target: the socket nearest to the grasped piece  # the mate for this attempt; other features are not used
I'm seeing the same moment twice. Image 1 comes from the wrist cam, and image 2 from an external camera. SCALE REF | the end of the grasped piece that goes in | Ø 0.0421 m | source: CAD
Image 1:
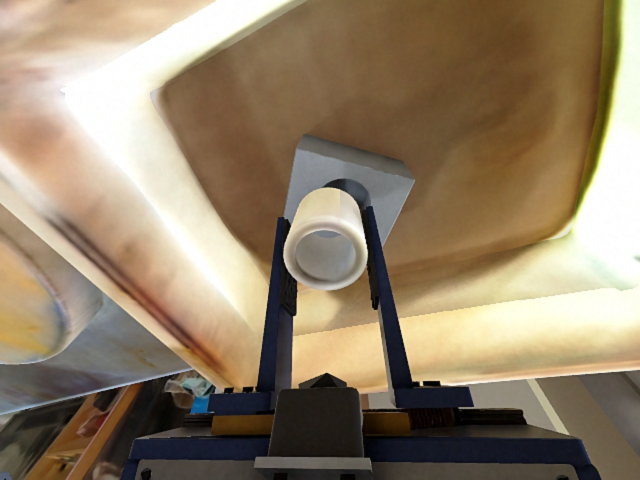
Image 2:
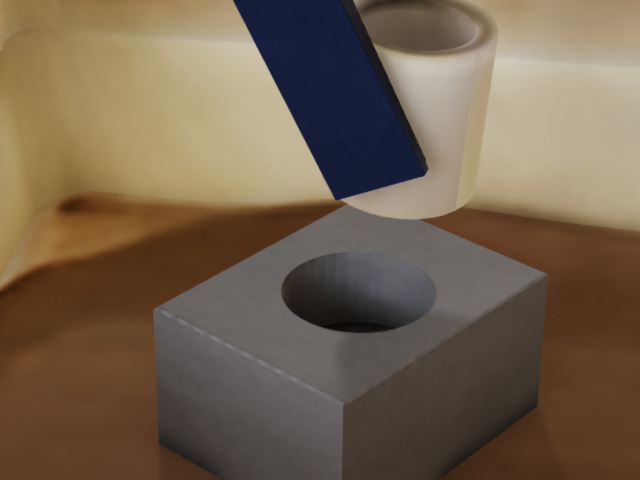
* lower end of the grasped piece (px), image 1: (328, 217)
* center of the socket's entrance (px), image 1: (342, 205)
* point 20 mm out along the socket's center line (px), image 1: (343, 217)
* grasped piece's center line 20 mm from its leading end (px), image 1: (327, 232)
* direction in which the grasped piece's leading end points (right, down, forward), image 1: [0.06, -0.50, 0.87]
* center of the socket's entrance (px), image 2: (358, 290)
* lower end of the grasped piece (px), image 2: (398, 180)
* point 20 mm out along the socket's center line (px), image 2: (360, 228)
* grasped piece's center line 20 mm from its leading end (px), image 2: (406, 115)
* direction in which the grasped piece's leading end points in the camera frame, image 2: [-0.08, 0.84, 0.53]
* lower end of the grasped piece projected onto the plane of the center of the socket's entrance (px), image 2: (395, 279)
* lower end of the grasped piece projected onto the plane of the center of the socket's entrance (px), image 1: (329, 197)
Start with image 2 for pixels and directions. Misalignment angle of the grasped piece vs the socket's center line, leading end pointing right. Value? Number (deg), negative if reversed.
-4
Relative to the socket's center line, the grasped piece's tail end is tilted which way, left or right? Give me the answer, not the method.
right
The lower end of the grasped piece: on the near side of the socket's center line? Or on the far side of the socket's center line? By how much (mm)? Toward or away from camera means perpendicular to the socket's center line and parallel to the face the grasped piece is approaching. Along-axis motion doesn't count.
6.6 mm to the far side
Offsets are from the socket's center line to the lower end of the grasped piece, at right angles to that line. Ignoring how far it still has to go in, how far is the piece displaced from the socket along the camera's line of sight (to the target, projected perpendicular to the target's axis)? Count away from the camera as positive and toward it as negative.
+6.6 mm
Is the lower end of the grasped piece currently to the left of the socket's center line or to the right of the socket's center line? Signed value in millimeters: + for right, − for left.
10.1
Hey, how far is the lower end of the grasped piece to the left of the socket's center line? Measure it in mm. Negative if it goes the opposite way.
-10.1
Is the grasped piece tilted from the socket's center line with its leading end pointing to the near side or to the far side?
far side
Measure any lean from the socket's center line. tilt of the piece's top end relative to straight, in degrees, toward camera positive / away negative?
+2°
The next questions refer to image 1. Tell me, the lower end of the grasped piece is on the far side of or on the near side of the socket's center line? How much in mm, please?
6.4 mm to the near side
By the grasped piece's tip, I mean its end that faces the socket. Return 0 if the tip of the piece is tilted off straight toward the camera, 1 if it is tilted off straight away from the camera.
1
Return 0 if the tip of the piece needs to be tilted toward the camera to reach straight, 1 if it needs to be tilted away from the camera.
0
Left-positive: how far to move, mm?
-10.2 mm
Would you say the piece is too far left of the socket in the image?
Yes
